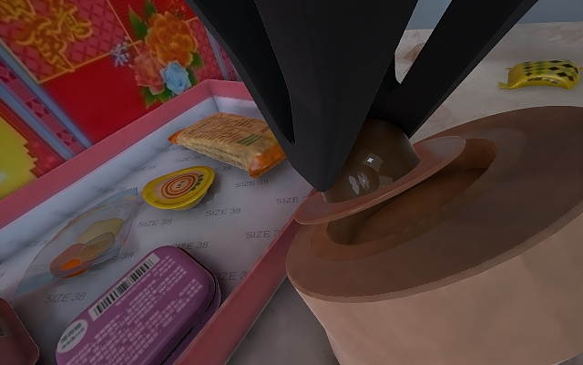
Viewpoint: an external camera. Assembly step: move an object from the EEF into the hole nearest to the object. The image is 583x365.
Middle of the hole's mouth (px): (400, 188)
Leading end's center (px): (372, 179)
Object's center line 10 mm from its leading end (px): (357, 148)
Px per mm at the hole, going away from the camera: 1.2
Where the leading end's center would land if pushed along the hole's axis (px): (386, 201)

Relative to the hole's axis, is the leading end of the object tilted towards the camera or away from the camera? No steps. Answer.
Towards

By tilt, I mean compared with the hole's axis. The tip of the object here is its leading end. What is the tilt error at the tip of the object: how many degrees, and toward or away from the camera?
2.8° toward the camera

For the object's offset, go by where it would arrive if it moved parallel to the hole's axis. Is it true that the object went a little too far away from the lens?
No

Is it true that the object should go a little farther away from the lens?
Yes

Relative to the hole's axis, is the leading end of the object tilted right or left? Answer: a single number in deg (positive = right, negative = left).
-6.3

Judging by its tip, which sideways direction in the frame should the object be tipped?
Right
